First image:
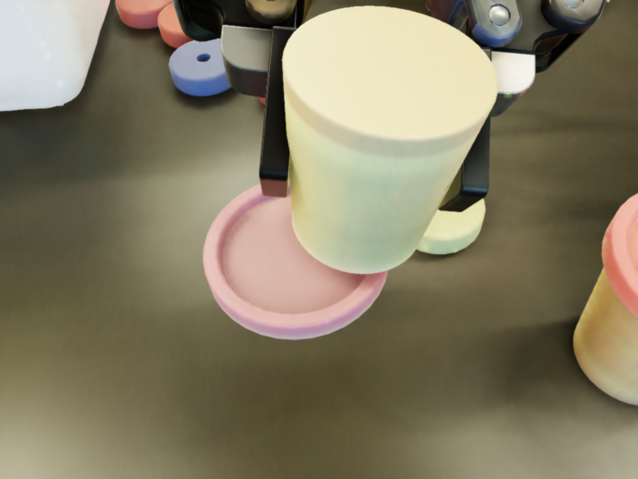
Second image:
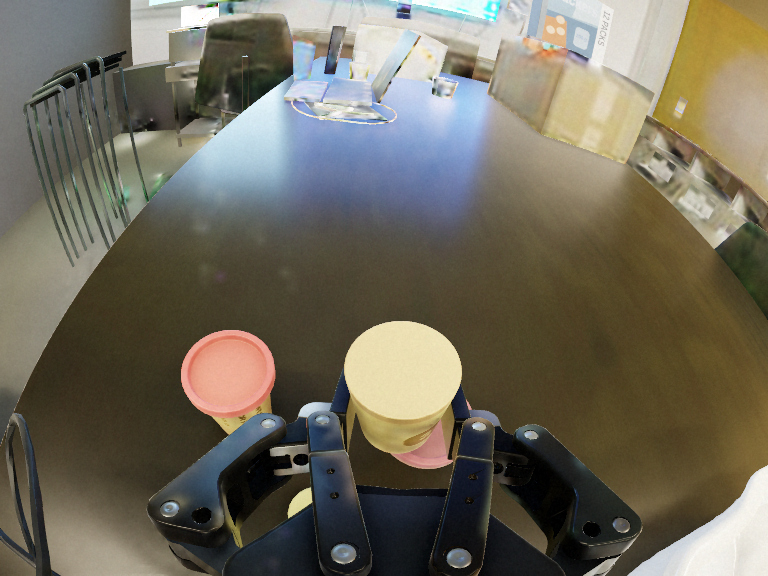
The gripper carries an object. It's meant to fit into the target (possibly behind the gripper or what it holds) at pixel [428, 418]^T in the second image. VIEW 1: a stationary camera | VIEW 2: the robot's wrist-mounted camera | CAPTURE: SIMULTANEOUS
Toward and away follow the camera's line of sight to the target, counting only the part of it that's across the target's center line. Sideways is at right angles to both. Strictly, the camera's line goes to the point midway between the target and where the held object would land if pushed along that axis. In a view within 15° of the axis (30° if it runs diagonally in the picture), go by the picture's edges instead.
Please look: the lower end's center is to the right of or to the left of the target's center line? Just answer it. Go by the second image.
left
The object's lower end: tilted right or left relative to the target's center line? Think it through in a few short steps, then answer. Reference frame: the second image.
Lower end at [397, 420]
50 mm back along its center line: [403, 368]
If it were straight, that would be at [419, 369]
The difference has a component of 14.8 px left
At about 2.52 px/mm, that's 14.8 / 2.52 = 5.9 mm
Its back end leans asin(5.9 / 50) = 7° that way, so its lower end points right
Final answer: right
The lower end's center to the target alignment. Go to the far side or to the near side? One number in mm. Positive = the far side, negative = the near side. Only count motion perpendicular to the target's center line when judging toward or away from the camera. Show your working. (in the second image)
The second image: lower end at [397, 420], target at [428, 418]
The first image: lower end at [356, 220], target at [295, 243]
Let g be the gap along the axis, d the offset away from the second image's camera, and s the offset to the right in the second image
s ≈ -13.9 mm
In the second image it looks -9.2 mm out along the axis: 0.48 g + 0.87 d + 0.07 s = -9.2
In the first image it looks 4.2 mm out along the axis: 0.6 g - 0.66 d + 0.45 s = 4.2
Solving: g = 4.4 mm, d = -11.9 mm
Final answer: 11.9
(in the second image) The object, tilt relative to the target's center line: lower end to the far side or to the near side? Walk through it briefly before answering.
Lower end at [397, 420]
50 mm back along its center line: [403, 368]
If it were straight, that would be at [419, 369]
The difference has a component of 6.7 px to the near side
At about 2.08 px/mm, that's 6.7 / 2.08 = 3.2 mm
Its back end leans asin(3.2 / 50) = 4° that way, so its lower end points to the far side
Final answer: far side
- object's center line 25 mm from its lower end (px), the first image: [370, 157]
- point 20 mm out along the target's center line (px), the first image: [289, 197]
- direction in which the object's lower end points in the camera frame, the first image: [-0.08, 0.60, 0.79]
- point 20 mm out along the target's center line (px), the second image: [438, 401]
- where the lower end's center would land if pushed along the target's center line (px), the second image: [395, 423]
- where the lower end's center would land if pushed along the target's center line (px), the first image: [356, 229]
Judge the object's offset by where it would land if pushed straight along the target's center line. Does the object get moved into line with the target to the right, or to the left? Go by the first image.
left
